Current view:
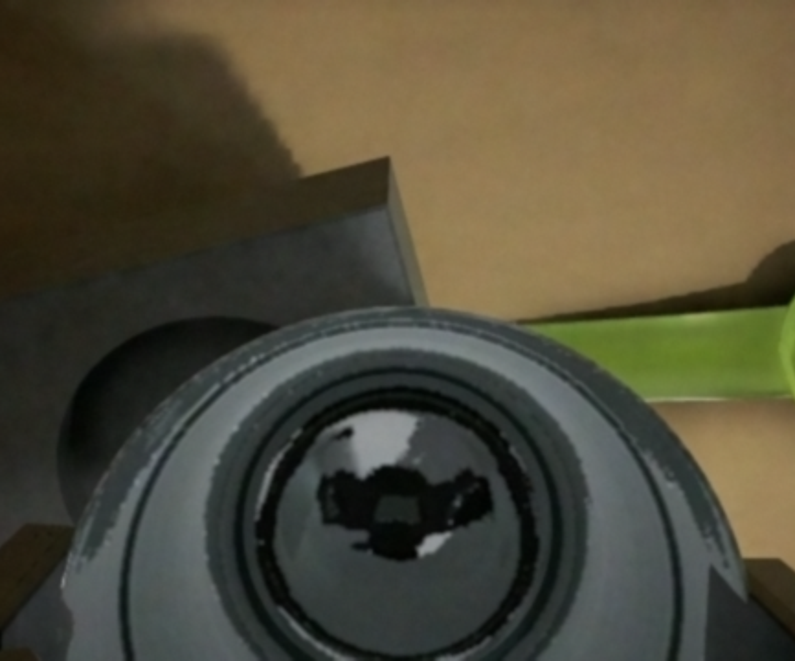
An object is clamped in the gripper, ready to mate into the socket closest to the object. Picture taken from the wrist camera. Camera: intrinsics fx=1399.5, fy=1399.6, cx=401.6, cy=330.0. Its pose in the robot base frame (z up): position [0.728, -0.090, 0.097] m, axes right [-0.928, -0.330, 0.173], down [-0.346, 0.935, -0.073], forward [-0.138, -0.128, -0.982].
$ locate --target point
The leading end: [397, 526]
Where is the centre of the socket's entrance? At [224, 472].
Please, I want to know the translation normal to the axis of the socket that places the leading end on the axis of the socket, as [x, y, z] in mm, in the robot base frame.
[28.7, 10.7, -5.7]
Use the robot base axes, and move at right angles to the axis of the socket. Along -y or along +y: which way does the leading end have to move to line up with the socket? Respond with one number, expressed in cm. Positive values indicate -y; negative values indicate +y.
-1.07
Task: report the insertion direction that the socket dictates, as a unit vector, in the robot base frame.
[0.00, -0.47, -0.88]
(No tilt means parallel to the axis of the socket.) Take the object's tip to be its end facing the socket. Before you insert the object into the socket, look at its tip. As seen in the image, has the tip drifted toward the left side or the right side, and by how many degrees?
The right side, 2 degrees
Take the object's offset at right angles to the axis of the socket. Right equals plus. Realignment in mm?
-30.8 mm
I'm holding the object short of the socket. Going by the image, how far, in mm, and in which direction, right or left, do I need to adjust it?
30.8 mm, left
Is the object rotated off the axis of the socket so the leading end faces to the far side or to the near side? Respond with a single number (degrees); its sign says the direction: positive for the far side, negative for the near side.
+22
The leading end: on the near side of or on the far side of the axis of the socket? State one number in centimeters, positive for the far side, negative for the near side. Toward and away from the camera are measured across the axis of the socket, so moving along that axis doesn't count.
-0.49
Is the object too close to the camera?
Yes.
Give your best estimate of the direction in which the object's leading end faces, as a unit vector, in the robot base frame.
[-0.13, -0.12, -0.98]
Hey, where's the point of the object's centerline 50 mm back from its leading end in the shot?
[400, 576]
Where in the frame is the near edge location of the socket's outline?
[241, 317]
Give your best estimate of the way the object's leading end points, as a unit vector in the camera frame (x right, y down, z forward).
[-0.01, 0.01, 1.00]
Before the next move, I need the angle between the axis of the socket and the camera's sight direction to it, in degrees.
28°
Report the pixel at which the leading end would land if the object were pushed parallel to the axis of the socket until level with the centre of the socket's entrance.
[398, 469]
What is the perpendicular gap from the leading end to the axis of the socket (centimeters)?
3.12 cm
